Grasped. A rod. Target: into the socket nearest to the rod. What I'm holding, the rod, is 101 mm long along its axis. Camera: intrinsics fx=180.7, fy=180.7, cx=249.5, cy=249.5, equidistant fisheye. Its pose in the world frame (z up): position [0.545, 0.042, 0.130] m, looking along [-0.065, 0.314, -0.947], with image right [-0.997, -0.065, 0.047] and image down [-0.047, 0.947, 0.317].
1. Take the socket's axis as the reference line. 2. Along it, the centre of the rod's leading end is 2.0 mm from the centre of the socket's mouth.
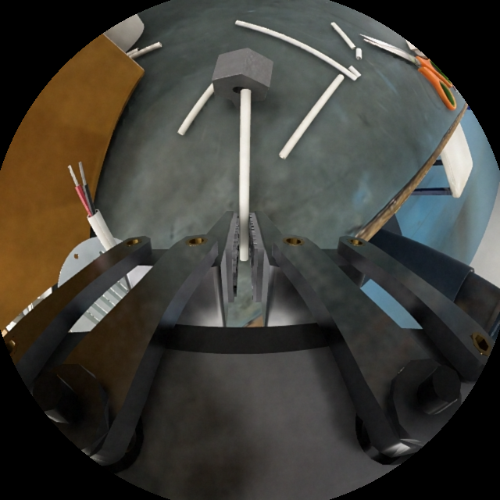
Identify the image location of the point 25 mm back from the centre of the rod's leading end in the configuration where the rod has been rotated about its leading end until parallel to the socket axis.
(239, 129)

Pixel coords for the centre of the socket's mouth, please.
(239, 90)

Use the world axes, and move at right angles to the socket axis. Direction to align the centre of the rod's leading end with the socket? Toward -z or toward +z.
-z

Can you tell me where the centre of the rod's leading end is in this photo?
(245, 90)

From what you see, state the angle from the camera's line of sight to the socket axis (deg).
58

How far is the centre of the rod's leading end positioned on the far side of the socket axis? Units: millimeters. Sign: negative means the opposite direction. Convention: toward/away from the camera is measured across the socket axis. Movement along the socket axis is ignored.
-3

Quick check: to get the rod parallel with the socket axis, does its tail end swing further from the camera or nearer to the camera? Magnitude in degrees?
7° nearer

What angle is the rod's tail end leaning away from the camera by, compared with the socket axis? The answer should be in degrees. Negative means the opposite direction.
7

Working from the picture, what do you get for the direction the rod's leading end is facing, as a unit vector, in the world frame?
[0.06, -0.99, 0.12]

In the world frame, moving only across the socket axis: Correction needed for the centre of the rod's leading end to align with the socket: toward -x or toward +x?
+x

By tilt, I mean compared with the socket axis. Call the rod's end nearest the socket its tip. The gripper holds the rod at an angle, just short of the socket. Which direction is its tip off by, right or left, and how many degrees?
Left, 8 degrees

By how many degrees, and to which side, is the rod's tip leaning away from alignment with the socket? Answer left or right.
8 degrees, left

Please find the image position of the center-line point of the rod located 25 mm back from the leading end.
(245, 131)

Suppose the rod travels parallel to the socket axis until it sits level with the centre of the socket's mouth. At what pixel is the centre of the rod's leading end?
(246, 88)

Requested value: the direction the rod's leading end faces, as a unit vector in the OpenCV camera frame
[0.02, -0.90, -0.43]

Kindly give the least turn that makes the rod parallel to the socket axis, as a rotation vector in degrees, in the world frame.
[7, -1, -7]
